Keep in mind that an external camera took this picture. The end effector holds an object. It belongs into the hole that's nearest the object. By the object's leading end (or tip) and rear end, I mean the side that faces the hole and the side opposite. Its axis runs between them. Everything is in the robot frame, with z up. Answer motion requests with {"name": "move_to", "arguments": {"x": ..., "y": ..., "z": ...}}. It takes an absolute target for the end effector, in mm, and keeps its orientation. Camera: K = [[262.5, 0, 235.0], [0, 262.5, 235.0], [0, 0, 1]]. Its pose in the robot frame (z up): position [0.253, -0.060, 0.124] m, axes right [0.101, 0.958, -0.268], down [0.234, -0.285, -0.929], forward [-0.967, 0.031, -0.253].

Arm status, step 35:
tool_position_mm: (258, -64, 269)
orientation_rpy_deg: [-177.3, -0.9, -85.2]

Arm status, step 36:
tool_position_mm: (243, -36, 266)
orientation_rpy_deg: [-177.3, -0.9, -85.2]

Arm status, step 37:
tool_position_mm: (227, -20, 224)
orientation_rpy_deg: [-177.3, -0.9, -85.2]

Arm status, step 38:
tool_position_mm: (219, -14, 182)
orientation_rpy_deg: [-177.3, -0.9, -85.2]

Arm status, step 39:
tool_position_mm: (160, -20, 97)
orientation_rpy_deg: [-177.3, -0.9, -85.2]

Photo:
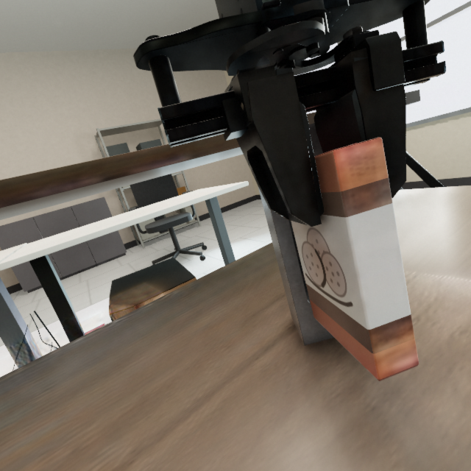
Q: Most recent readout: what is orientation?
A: [-177.3, -0.9, -85.2]

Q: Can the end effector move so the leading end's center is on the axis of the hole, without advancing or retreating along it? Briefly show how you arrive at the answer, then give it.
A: Now at (160, -20, 97)
Move by (0, 3, -2)
x: 160 + 0 = 160
y: -20 + 3 = -17
z: 97 - 2 = 95
So: {"name": "move_to", "arguments": {"x": 160, "y": -17, "z": 95}}
